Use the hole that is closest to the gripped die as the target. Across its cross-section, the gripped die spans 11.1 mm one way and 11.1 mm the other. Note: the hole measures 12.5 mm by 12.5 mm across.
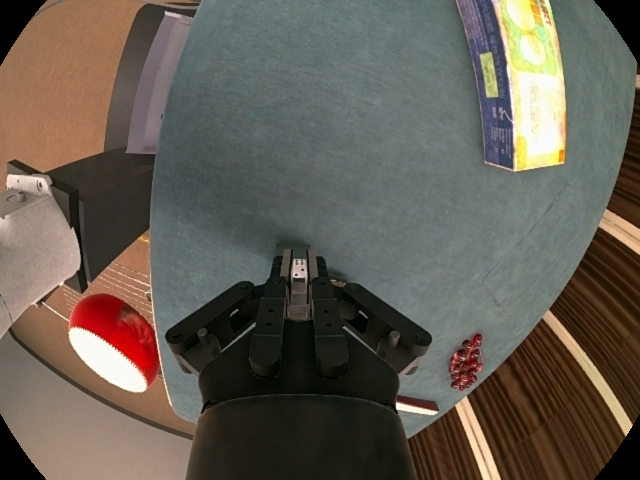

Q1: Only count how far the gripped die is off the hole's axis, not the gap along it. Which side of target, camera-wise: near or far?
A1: Far.
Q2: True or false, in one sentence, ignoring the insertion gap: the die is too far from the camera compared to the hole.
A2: True, it is too far from the camera.
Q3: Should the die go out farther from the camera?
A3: No
